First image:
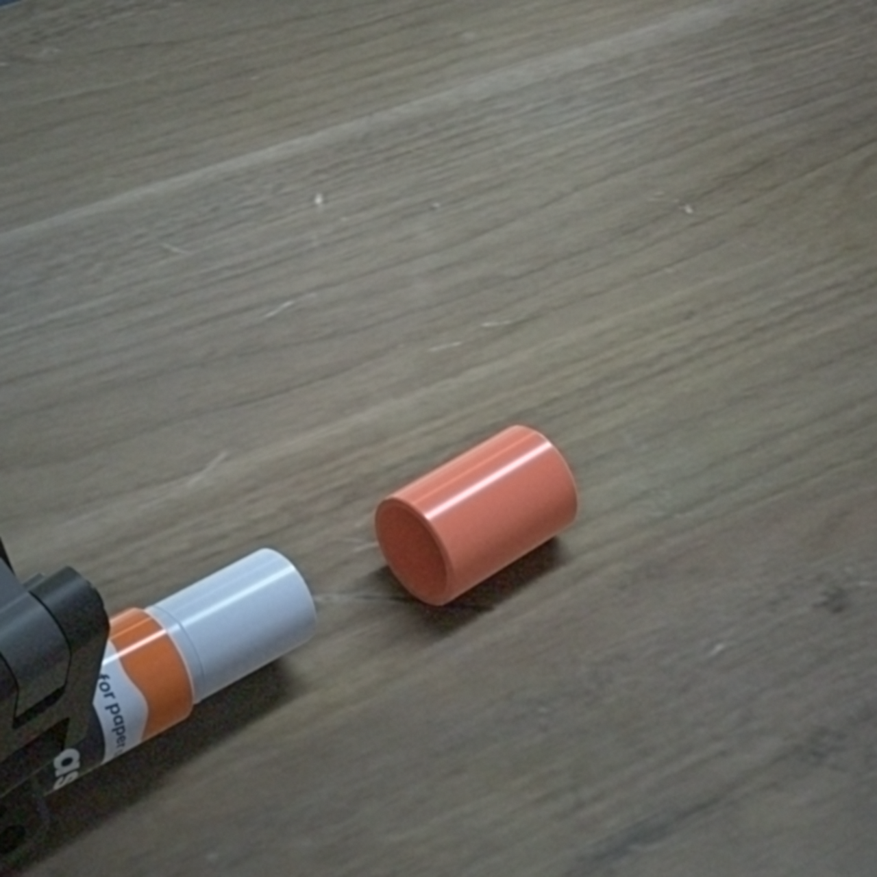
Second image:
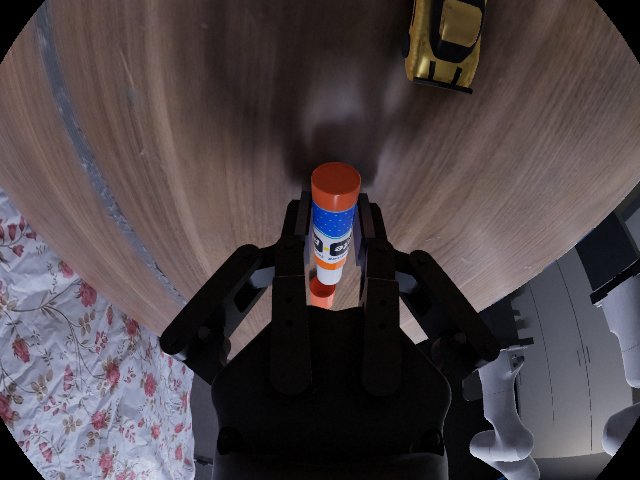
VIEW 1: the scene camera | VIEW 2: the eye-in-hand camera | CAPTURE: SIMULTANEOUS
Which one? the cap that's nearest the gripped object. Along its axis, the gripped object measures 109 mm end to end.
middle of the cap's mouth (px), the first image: (412, 552)
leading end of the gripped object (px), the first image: (284, 595)
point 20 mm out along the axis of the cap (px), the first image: (338, 596)
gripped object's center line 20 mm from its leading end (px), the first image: (204, 637)
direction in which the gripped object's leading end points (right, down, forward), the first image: [0.75, -0.38, 0.54]
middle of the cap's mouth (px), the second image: (322, 285)
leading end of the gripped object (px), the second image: (329, 273)
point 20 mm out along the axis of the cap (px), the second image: (322, 276)
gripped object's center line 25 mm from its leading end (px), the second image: (330, 259)
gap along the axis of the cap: 30 mm
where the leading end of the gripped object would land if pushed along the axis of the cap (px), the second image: (328, 288)
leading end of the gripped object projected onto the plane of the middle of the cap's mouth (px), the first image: (396, 529)
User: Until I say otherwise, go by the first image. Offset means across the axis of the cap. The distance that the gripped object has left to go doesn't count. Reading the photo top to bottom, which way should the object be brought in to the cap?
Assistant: Toward the bottom
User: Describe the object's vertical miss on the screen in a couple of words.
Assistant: Too far up
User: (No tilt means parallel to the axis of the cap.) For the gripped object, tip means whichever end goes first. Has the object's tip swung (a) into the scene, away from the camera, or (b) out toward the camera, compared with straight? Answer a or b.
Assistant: a
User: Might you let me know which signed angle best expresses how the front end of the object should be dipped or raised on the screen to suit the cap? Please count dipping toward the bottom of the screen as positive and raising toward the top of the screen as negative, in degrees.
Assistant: -2.0°
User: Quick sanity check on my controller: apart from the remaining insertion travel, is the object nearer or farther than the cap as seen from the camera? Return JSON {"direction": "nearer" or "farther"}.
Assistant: {"direction": "farther"}
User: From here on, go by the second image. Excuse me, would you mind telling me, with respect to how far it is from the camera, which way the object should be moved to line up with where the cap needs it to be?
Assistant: Farther from the camera
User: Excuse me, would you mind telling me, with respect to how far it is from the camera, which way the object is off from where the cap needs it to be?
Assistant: Too near the camera
